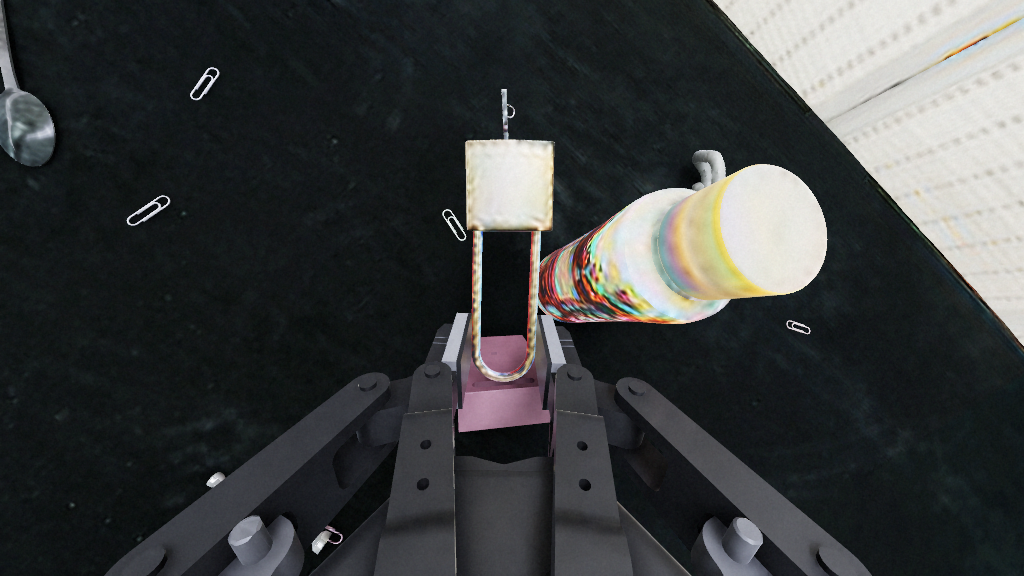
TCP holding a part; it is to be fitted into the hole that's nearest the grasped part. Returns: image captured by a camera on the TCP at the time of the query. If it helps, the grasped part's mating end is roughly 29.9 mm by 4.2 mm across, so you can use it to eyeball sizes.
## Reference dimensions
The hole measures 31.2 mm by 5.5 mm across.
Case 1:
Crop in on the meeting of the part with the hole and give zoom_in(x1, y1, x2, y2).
zoom_in(350, 70, 740, 460)
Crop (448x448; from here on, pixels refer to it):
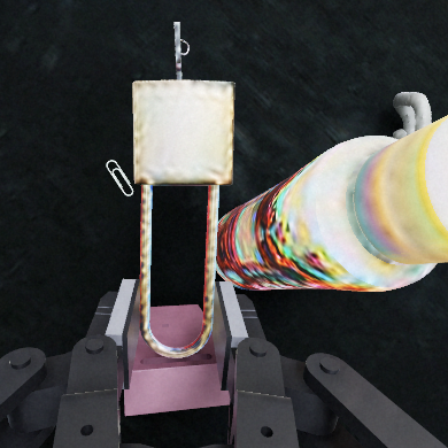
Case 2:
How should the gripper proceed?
Tilt the part's tail end 2.2° toward the camera, pivoting on its leading end. Roll it 10.4° counterclockwise, as seen from its tail end. Move the part 5.4 mm away from the camera. Then guide it straight in.
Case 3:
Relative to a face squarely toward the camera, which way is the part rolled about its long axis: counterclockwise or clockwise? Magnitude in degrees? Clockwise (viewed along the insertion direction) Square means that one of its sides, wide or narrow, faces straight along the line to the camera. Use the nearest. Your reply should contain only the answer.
clockwise, 1.4°
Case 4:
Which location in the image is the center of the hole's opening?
(176, 358)
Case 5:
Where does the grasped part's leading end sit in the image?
(176, 357)
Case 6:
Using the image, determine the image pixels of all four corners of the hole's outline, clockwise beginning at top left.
(139, 358), (210, 353), (213, 359), (140, 365)
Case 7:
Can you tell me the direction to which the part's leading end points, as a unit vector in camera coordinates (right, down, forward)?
[0.00, 0.99, 0.14]
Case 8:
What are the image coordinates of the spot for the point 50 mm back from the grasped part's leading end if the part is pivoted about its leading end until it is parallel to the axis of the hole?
(176, 237)
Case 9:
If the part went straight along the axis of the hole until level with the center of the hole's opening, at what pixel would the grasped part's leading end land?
(176, 365)
